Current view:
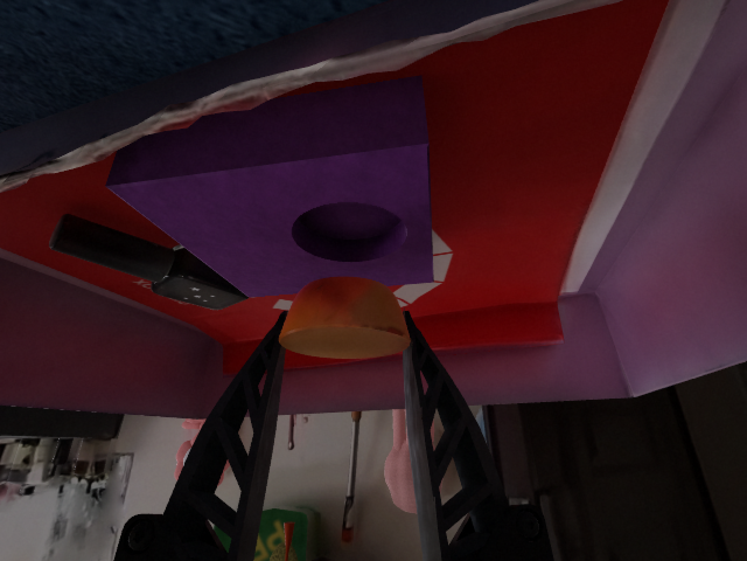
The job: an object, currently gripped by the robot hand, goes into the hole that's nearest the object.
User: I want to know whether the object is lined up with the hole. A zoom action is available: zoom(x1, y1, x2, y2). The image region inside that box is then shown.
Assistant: zoom(220, 170, 490, 440)
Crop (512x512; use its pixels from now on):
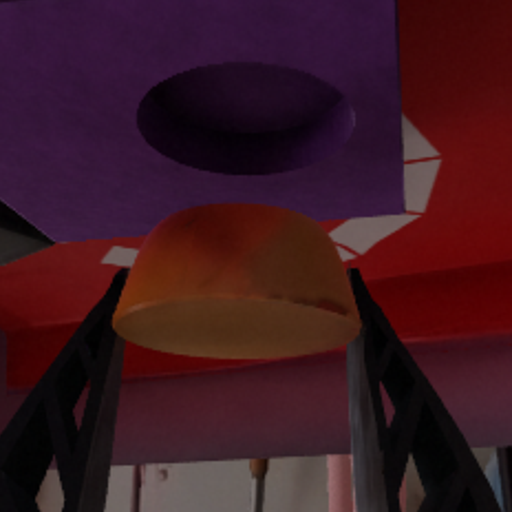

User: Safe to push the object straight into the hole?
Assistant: No. Move the object 1 mm to the right and 2 mm toward the viewer. Then slide it straight in.
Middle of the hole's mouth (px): (246, 126)
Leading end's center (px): (241, 237)
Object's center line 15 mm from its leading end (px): (238, 323)
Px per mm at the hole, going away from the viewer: 2.9
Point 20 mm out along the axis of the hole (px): (246, 230)
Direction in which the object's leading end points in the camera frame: [0.00, -0.92, 0.40]
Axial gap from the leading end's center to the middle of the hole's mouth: 20 mm
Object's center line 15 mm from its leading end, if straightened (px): (240, 323)
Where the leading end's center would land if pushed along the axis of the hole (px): (241, 133)
